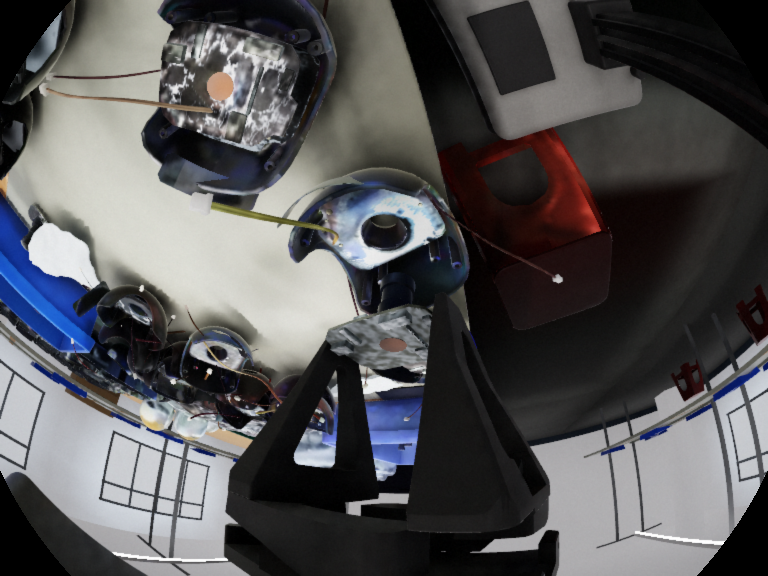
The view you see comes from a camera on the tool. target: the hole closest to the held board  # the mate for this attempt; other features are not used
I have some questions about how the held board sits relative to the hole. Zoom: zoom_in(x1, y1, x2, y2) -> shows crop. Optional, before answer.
zoom_in(250, 150, 500, 400)
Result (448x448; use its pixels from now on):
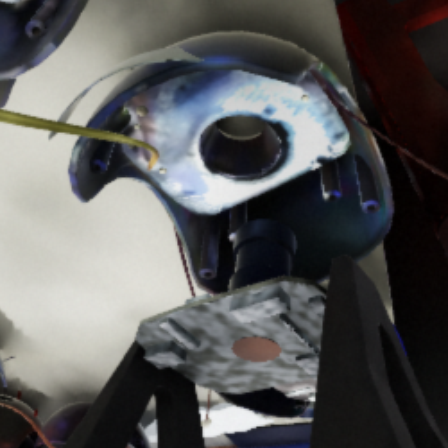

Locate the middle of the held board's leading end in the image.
(265, 239)

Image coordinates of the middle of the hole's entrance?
(239, 148)

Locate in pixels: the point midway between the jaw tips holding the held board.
(250, 304)

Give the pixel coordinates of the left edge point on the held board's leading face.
(234, 236)

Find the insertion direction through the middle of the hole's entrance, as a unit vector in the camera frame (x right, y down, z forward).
[0.04, -0.77, 0.63]

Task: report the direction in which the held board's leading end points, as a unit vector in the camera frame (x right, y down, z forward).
[0.09, -0.75, 0.65]

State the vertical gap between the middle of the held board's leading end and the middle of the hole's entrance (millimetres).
27.2

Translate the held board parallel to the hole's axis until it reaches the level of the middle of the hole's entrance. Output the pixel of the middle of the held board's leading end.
(265, 169)

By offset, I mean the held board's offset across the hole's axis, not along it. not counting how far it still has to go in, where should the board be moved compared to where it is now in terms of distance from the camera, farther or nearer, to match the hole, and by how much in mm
nearer, 7.7 mm

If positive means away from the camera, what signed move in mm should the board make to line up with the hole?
-7.7 mm
